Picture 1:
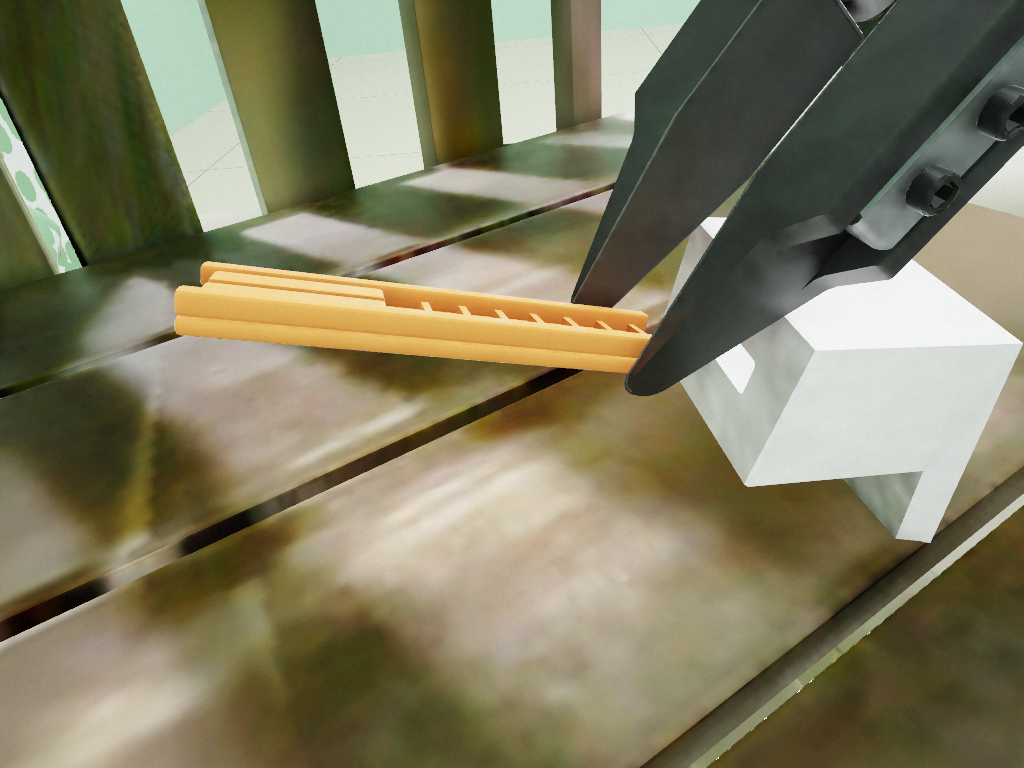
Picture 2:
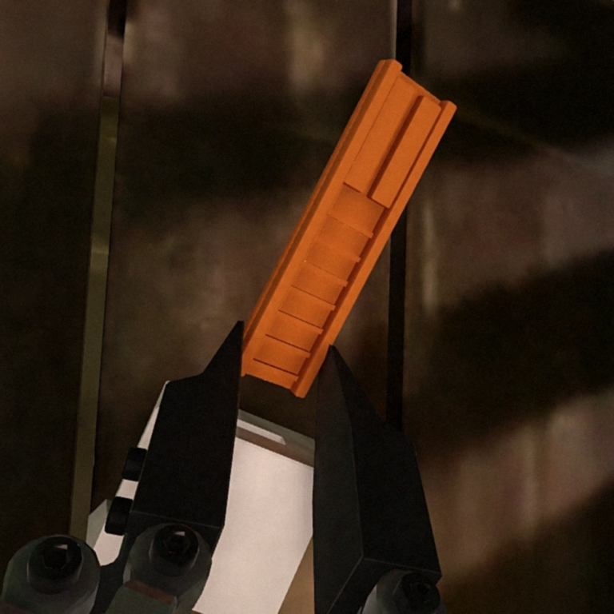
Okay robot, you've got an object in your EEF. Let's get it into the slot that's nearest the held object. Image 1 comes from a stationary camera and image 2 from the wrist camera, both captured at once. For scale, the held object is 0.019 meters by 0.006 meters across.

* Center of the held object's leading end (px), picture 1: (663, 342)
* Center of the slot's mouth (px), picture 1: (721, 343)
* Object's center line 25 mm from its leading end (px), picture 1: (520, 328)
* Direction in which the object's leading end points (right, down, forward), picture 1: [0.96, 0.07, 0.28]
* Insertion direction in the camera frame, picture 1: [0.97, -0.04, 0.24]
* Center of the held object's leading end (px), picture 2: (265, 381)
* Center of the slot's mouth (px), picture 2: (244, 425)
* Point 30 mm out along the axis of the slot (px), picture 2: (299, 301)
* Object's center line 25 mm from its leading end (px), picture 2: (316, 281)
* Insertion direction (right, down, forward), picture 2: [-0.41, 0.91, 0.00]
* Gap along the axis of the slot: 10.7 mm
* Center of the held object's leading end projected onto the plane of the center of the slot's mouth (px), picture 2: (245, 425)
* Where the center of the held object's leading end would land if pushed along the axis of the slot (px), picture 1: (720, 341)
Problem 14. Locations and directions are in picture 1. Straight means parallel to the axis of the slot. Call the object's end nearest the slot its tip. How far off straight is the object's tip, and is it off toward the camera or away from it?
2.2°, away from the camera
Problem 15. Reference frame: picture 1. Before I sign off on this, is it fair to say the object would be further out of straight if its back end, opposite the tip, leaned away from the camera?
No
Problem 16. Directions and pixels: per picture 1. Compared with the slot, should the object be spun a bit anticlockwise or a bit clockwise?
clockwise
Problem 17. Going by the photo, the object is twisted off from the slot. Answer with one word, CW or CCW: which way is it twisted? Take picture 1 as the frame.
CCW
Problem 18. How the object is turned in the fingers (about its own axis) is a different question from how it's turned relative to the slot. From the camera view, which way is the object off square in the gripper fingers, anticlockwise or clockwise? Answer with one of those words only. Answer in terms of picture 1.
anticlockwise
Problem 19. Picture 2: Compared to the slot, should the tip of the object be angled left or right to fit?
Right.
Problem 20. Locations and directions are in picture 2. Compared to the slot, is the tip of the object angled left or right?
Left.
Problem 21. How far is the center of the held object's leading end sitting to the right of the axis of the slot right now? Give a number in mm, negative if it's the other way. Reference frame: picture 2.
0.4
